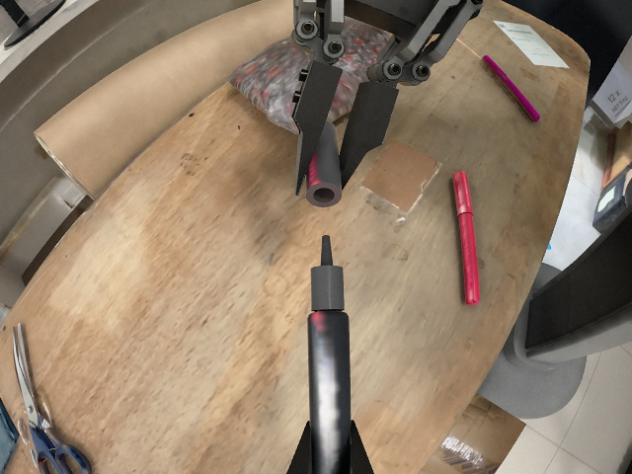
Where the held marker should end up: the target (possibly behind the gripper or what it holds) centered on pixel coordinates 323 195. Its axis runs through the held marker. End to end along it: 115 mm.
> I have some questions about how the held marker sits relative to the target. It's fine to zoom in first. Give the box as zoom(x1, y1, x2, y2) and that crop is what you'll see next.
zoom(220, 160, 390, 330)
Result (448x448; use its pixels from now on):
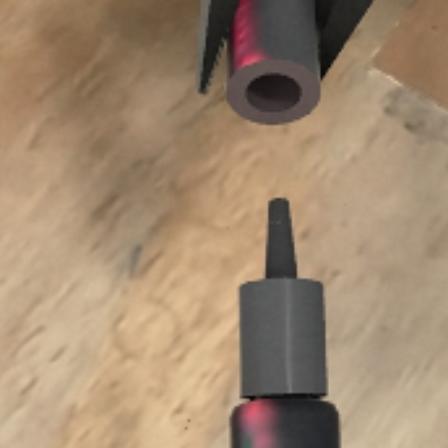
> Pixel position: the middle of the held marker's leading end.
[278, 200]
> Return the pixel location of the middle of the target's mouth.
[273, 93]
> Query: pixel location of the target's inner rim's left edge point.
[244, 94]
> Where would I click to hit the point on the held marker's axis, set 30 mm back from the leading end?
[284, 416]
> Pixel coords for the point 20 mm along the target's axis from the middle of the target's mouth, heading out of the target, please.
[275, 193]
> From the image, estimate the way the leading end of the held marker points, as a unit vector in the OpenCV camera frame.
[-0.02, -0.95, 0.30]
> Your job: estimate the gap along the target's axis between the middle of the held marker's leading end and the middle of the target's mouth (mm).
23.6 mm
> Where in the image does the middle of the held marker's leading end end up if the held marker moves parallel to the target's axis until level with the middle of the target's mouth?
[275, 79]
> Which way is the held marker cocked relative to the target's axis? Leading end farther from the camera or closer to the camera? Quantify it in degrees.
Closer, 19 degrees
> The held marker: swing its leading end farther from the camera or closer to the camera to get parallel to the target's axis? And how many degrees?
Farther, 19 degrees
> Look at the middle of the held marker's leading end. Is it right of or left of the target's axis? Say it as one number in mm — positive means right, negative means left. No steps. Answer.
0.4
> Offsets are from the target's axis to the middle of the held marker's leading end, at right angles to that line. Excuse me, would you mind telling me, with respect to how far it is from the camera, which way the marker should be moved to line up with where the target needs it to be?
Farther from the camera
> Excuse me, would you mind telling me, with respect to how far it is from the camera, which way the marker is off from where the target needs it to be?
Too near the camera
